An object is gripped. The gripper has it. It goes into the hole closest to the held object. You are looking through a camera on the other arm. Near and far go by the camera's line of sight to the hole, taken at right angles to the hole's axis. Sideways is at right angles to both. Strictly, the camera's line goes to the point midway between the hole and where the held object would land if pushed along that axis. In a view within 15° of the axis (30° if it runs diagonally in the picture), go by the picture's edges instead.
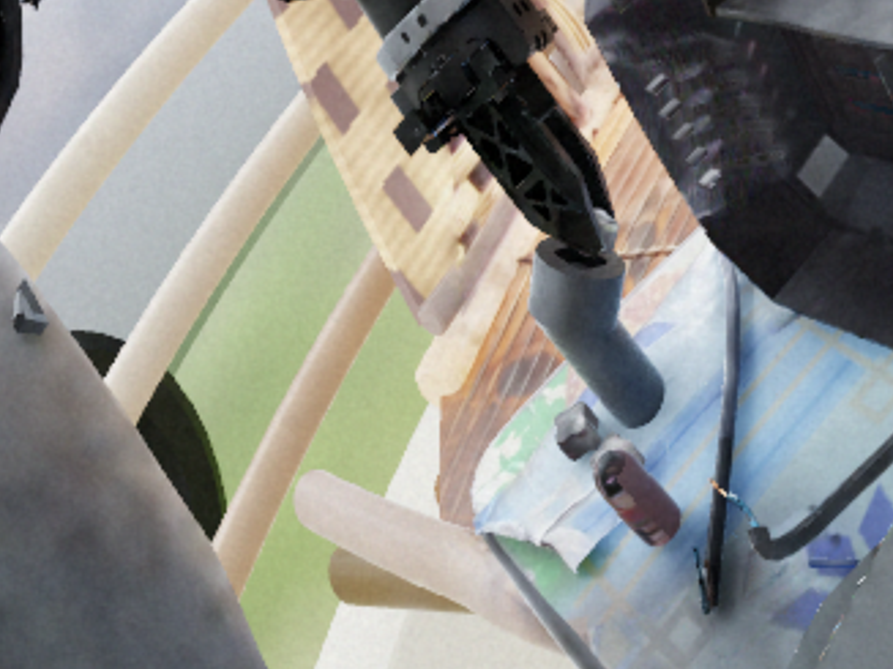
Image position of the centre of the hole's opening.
(580, 257)
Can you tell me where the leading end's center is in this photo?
(587, 245)
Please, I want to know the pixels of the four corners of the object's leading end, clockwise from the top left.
(558, 235), (591, 233), (616, 254), (584, 258)
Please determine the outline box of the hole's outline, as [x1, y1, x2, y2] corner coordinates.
[549, 243, 611, 271]
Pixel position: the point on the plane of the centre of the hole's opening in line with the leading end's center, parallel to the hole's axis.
(586, 256)
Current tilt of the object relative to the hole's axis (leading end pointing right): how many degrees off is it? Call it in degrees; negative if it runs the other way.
-4
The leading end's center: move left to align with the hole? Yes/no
Yes
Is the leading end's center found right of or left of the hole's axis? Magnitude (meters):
Right, 0.0022 m
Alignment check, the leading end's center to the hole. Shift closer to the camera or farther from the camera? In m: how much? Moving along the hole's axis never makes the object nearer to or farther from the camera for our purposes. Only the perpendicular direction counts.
Can't tell exactly from this view: probably between 0.0120 m closer and 0.0000 m. A closer look or another angle would help.
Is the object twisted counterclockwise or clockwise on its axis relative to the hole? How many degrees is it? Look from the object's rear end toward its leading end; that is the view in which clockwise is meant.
Unclear from this view: somewhere between 30° clockwise and 0°. I'd look again from closer, or from another side.
